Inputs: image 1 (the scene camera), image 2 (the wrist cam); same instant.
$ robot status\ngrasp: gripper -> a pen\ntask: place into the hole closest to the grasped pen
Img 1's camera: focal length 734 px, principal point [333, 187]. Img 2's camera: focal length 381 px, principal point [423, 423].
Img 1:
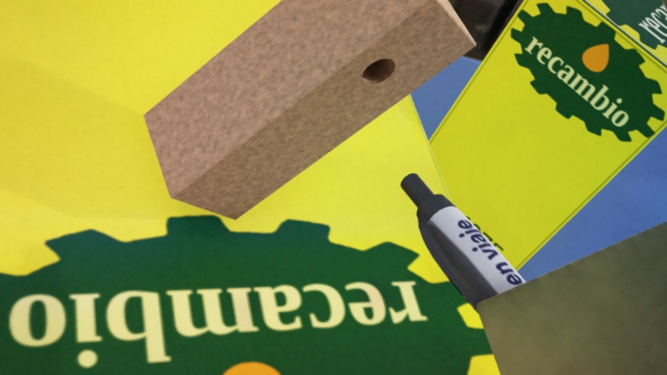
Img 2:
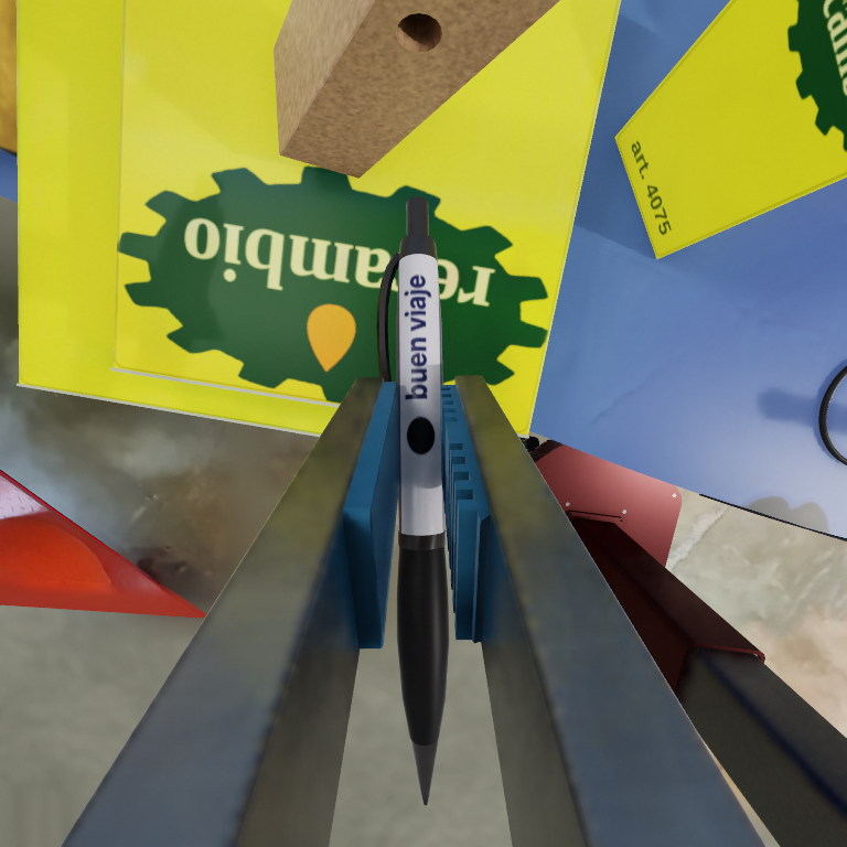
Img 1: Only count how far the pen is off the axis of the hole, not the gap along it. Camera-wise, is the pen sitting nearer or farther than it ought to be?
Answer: farther

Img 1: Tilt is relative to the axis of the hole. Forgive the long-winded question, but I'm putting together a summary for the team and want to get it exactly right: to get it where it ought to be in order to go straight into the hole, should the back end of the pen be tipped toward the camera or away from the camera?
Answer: Away

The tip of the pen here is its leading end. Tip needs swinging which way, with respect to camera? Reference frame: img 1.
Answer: Toward the camera.

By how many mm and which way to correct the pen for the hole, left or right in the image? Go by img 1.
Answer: 6.2 mm right

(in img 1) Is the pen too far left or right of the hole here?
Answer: left

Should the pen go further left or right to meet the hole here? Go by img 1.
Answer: right

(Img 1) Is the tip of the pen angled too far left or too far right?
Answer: Too far left

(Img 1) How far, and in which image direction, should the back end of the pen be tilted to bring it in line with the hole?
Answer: 9.9° to the left

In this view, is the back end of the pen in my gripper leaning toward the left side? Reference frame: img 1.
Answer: No
